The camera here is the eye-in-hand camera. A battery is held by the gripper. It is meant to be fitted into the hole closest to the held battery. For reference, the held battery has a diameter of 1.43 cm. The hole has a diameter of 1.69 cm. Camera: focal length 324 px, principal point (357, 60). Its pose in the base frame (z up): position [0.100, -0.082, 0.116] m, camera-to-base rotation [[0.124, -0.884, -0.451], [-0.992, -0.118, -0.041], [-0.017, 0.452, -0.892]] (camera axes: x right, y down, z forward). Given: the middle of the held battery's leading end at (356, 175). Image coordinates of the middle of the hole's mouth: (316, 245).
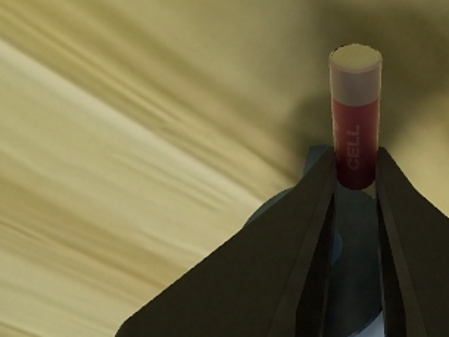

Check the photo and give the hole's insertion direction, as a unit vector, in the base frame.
[-0.99, -0.13, 0.00]

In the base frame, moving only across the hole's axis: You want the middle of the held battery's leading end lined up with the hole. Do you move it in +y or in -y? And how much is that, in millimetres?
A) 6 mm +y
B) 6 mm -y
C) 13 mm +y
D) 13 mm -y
C

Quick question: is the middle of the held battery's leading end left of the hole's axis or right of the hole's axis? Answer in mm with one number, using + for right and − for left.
15

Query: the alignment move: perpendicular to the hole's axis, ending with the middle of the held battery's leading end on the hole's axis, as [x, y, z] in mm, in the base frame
[-1.6, 12.7, 17.2]

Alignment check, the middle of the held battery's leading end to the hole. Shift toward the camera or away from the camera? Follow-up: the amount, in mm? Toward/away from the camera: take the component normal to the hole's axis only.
Toward, 16 mm

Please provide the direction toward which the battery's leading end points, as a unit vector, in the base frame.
[-0.99, -0.12, -0.11]

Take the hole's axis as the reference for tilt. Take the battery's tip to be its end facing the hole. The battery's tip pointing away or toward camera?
away
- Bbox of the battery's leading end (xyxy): [336, 159, 375, 192]
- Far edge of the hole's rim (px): (316, 222)
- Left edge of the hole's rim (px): (290, 247)
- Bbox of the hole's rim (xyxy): [290, 222, 342, 272]
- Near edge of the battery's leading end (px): (358, 192)
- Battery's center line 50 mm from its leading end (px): (355, 57)
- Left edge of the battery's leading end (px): (336, 177)
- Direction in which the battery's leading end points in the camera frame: [0.00, 0.84, 0.54]
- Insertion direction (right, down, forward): [0.00, 0.89, 0.45]
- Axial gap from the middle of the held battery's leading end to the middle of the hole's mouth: 13 mm
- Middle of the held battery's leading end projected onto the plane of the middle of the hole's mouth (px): (356, 201)
